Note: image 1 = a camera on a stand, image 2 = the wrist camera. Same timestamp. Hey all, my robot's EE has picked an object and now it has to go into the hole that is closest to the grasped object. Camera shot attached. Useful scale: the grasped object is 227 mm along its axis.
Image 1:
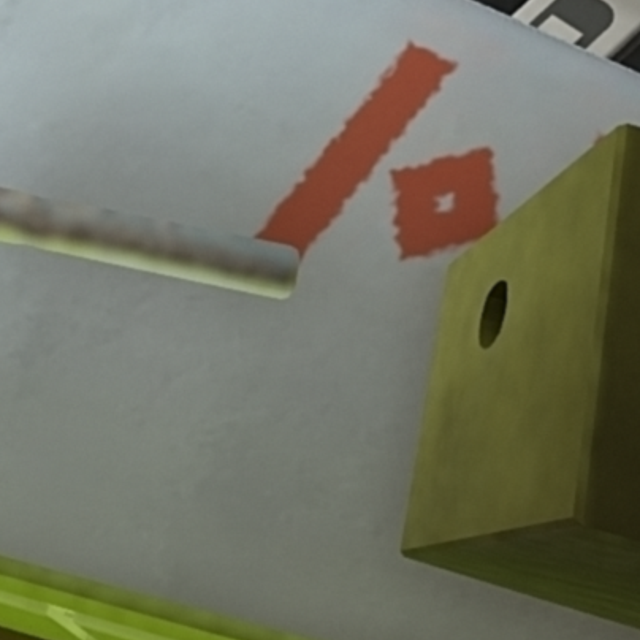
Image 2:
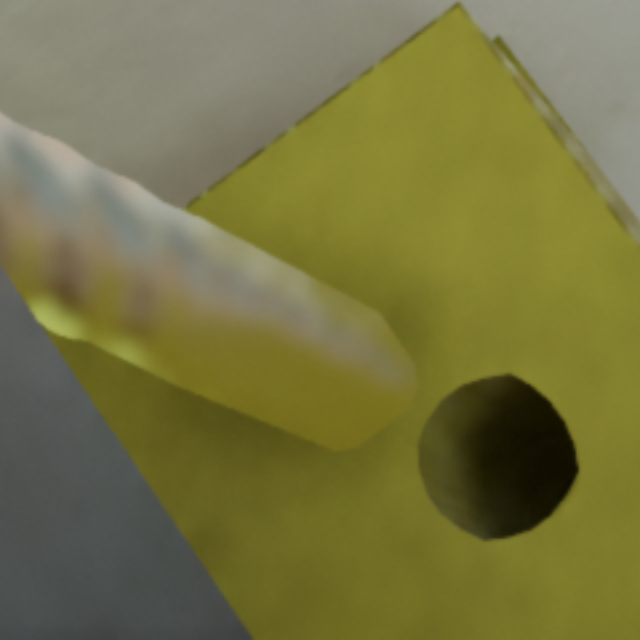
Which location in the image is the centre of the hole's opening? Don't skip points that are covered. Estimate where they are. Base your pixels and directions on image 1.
(493, 313)

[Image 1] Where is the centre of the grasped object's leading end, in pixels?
(295, 274)

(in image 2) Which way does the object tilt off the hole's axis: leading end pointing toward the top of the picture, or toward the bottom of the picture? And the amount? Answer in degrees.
1° down

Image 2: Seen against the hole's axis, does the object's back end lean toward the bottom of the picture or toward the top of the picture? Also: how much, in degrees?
1° up

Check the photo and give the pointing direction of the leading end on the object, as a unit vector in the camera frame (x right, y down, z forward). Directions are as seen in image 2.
[0.39, 0.35, 0.85]

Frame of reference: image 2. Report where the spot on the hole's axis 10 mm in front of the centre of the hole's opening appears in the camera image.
(455, 431)

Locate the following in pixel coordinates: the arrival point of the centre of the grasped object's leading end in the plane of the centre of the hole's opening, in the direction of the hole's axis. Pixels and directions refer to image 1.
(484, 329)

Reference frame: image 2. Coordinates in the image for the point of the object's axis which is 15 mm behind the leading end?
(232, 321)

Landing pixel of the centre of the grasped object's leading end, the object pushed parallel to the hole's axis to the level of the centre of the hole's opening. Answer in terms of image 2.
(452, 436)

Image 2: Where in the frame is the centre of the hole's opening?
(497, 456)

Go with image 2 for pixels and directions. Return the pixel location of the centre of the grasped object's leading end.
(355, 379)

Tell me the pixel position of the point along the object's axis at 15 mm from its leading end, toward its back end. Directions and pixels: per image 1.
(156, 245)

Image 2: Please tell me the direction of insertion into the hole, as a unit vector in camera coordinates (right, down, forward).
[0.31, 0.34, 0.89]

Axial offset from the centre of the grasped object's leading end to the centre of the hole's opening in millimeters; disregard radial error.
20.3 mm

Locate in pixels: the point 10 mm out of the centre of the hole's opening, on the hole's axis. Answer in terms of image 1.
(398, 286)

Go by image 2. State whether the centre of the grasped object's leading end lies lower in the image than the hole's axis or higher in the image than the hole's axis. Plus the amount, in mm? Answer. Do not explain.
1.0 mm higher

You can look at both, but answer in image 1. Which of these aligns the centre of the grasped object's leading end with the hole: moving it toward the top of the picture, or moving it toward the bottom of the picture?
Up

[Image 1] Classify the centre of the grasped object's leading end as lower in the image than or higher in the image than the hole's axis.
Lower

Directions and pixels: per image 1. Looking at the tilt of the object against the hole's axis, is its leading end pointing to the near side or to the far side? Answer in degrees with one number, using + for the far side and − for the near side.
-2

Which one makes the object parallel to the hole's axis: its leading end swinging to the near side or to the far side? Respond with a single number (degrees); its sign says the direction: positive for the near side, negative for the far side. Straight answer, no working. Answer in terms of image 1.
-2
